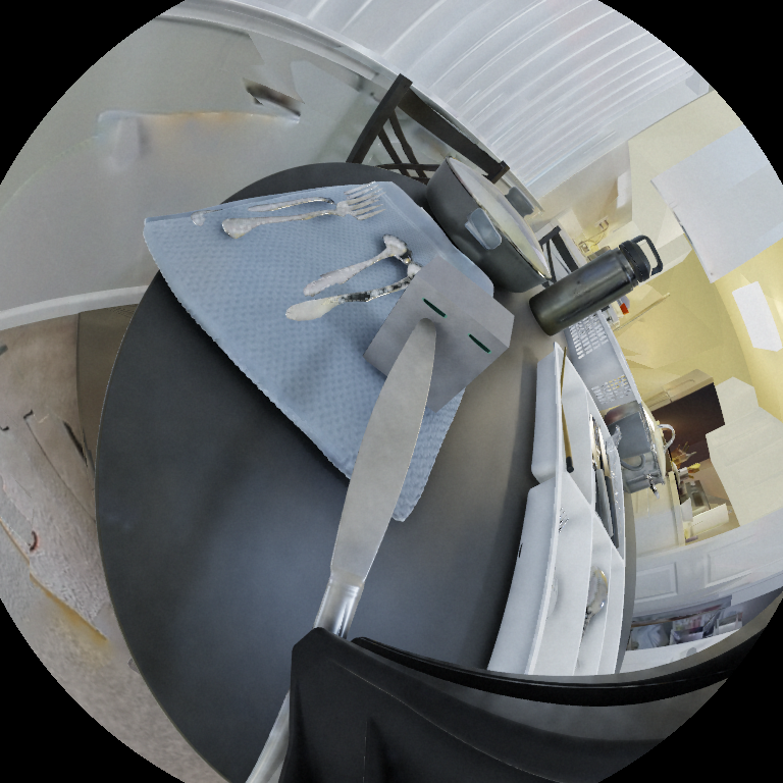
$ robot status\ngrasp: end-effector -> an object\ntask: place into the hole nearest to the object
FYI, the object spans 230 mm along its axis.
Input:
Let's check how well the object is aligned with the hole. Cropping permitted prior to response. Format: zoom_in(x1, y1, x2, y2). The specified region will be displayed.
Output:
zoom_in(360, 270, 470, 380)
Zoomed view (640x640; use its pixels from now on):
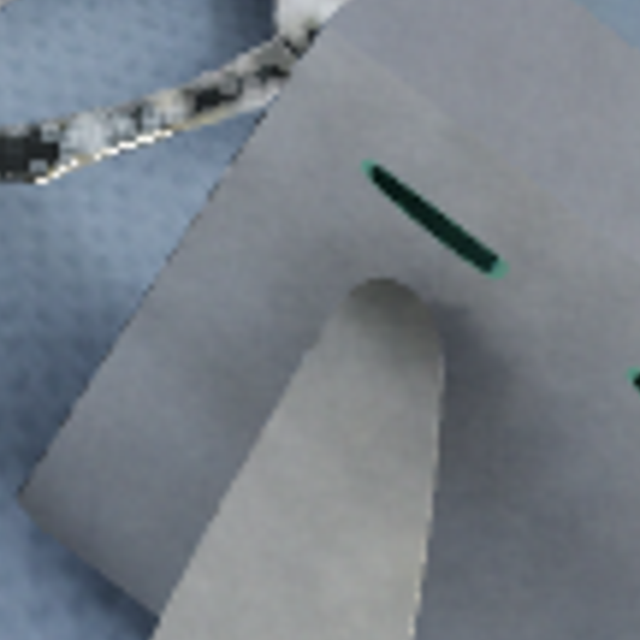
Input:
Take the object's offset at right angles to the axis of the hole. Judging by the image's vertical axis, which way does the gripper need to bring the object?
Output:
Up
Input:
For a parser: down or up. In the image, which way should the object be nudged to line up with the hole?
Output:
up
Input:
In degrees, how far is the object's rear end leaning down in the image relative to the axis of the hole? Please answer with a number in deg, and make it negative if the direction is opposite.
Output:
9
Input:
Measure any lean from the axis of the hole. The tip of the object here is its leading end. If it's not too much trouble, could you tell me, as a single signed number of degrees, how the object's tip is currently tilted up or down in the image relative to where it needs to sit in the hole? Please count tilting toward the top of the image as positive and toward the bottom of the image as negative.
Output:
+9°
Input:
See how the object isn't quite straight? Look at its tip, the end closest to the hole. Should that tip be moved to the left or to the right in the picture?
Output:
Right
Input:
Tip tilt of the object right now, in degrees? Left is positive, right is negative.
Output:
+8°
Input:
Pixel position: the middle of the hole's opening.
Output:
[431, 220]
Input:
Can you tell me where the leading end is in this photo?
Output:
[403, 287]
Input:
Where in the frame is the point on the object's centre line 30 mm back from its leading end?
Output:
[328, 532]
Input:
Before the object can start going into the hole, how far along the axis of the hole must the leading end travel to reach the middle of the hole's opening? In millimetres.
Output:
3 mm
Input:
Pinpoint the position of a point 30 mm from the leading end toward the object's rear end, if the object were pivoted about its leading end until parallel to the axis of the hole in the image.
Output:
[269, 469]
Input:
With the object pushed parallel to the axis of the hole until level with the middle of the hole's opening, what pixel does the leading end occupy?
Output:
[413, 274]
